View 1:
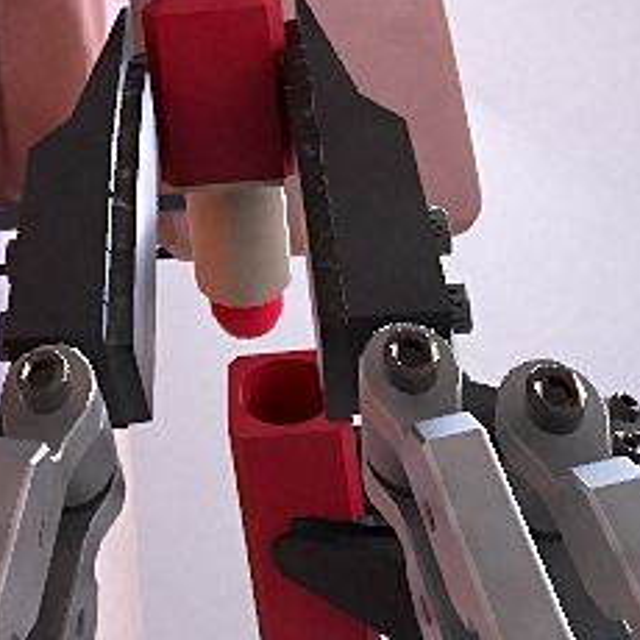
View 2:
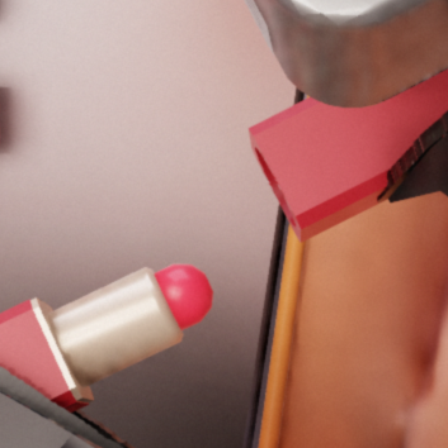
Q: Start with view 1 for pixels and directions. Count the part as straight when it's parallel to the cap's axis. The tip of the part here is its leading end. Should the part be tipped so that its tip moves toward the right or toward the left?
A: Its tip should move toward the right.
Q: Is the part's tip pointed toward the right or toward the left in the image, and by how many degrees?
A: Toward the left, 2°
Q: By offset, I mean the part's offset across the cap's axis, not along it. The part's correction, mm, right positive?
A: 5 mm
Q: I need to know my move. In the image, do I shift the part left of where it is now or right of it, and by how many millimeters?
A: Right of it, 5 mm
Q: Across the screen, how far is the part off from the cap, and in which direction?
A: 5 mm to the left
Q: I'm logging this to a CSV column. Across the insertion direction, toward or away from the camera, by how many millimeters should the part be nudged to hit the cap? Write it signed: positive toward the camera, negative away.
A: -9
